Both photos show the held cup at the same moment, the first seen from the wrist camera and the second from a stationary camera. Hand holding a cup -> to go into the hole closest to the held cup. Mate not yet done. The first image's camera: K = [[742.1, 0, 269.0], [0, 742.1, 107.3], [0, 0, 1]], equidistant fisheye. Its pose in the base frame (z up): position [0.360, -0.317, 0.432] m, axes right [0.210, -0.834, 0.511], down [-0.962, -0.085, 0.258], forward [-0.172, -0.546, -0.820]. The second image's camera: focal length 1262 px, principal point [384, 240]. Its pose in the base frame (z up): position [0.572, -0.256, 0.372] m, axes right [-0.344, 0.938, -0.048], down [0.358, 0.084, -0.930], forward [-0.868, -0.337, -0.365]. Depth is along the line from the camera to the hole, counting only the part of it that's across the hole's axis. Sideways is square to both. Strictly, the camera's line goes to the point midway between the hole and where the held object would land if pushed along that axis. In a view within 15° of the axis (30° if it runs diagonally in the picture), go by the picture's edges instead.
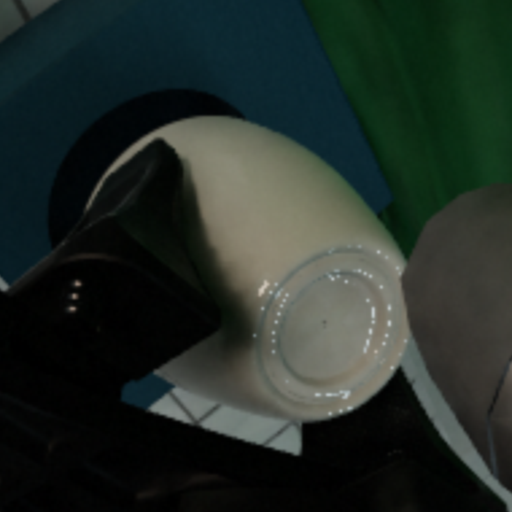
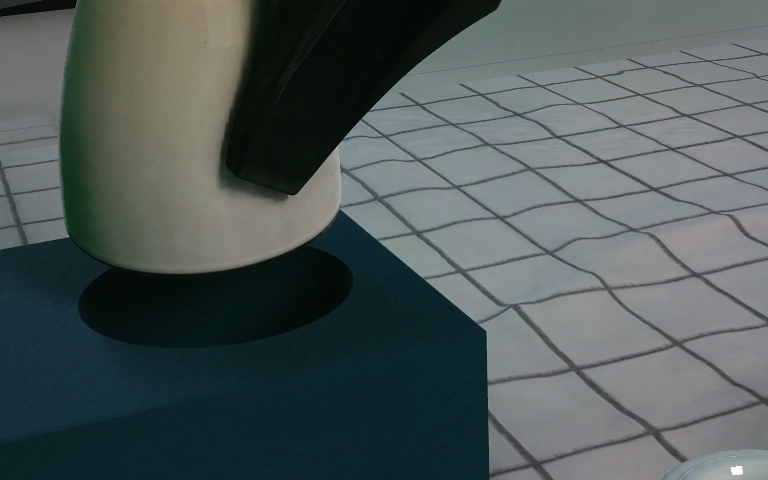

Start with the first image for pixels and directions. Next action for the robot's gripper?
Tilt the cup's rear end 4° toward the bottom of the picture and 11° further from the camera, pivoting on its leading end. Shift the cup 3.2 mm nearer to the camera. Then guide it straight in.
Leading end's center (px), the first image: [203, 242]
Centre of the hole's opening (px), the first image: [164, 205]
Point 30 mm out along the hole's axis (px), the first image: [206, 244]
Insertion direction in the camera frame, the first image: [-0.51, -0.26, 0.82]
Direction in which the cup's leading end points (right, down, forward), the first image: [-0.44, -0.09, 0.89]
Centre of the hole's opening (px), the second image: [217, 288]
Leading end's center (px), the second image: [204, 205]
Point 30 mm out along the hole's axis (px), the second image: [206, 187]
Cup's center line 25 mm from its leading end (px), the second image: [197, 124]
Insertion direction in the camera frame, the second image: [0.05, 0.93, 0.36]
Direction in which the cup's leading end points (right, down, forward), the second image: [0.00, 0.84, 0.54]
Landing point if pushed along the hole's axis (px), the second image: [212, 284]
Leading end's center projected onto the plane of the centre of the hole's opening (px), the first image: [170, 211]
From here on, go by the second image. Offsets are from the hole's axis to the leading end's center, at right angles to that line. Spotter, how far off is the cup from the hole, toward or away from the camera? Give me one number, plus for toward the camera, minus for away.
-3.0 mm
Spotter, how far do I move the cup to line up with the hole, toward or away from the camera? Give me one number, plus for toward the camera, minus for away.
+3.0 mm
